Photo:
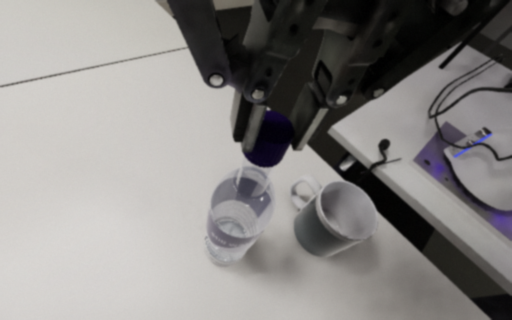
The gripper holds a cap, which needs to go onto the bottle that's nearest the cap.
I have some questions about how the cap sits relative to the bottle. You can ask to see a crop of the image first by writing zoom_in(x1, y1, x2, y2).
zoom_in(200, 110, 310, 220)
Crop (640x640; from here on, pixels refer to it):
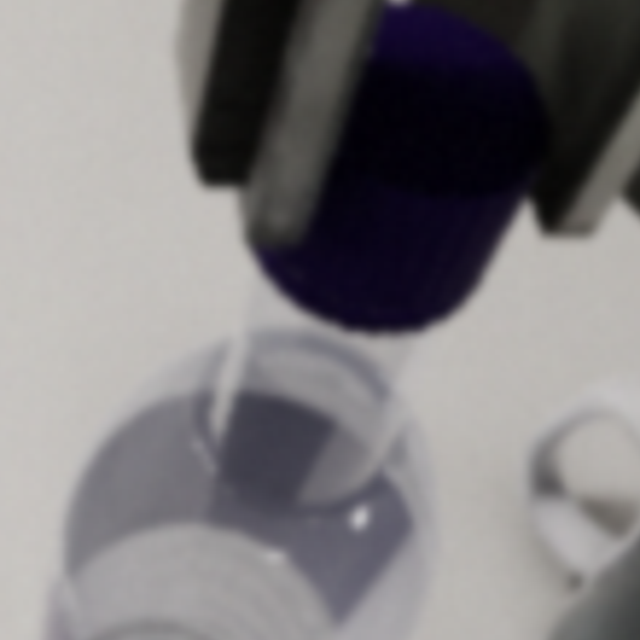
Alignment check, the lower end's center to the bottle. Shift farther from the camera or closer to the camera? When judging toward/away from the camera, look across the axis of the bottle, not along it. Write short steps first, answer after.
Lower end at (363, 235), bottle at (302, 416)
Gap along the axis ≈ 34.4 mm
Pushed straight on, it lands at (304, 381)
Its miss has a component of 33.5 px farther from the camera
Scale that way ≈ 6.04 px/mm
Offset = 33.5 / 6.04 = 5.5 mm
Answer: closer
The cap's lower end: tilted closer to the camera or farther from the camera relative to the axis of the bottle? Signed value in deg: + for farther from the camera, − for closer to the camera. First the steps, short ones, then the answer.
If it were straight, the cap would be seen about 40° from end-on
It's seen about 41° from end-on
Its upper end leans 41 - 40 = 1° farther from the camera, so its lower end points closer to the camera
Answer: -1
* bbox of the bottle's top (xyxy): [191, 322, 409, 520]
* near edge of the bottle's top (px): (263, 510)
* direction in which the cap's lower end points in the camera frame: [-0.23, 0.58, 0.79]
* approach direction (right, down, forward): [-0.22, 0.56, 0.80]
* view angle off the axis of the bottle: 32°
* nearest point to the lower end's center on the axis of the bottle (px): (363, 274)
